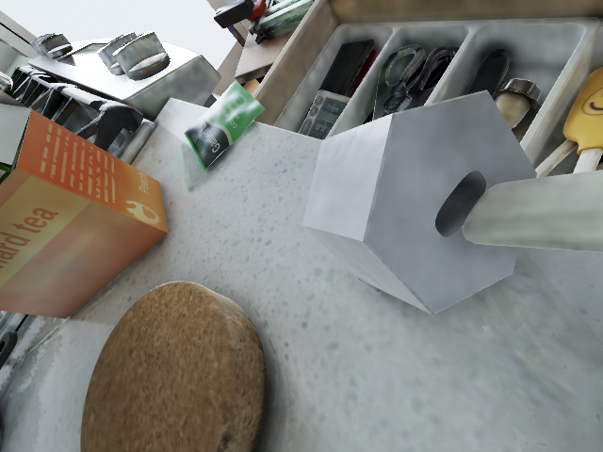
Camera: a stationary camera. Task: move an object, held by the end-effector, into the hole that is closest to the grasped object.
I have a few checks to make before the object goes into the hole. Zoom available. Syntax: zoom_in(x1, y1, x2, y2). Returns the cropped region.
zoom_in(343, 80, 603, 340)
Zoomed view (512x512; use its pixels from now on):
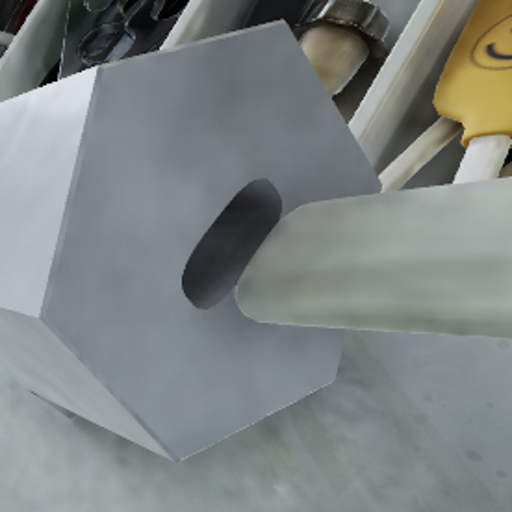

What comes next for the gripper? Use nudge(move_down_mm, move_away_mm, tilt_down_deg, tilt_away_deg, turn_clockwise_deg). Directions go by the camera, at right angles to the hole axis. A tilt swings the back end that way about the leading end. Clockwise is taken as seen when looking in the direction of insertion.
nudge(-2.2, 2.5, 5, 1, 0)

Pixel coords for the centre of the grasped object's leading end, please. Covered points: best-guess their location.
(265, 261)

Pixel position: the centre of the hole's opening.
(233, 243)

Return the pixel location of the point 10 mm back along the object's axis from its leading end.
(344, 258)

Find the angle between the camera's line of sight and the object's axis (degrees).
49.1

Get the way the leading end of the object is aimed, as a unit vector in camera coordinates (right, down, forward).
[-0.33, -0.01, 0.94]

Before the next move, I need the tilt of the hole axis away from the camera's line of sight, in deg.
47.9

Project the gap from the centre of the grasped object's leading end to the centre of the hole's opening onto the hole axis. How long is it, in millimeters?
7.5 mm

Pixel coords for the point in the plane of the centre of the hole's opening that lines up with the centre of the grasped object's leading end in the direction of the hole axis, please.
(218, 258)

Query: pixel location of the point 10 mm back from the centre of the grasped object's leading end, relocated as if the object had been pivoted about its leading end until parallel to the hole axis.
(345, 267)

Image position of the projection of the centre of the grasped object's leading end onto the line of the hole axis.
(282, 245)

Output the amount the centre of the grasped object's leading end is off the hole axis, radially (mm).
3.3
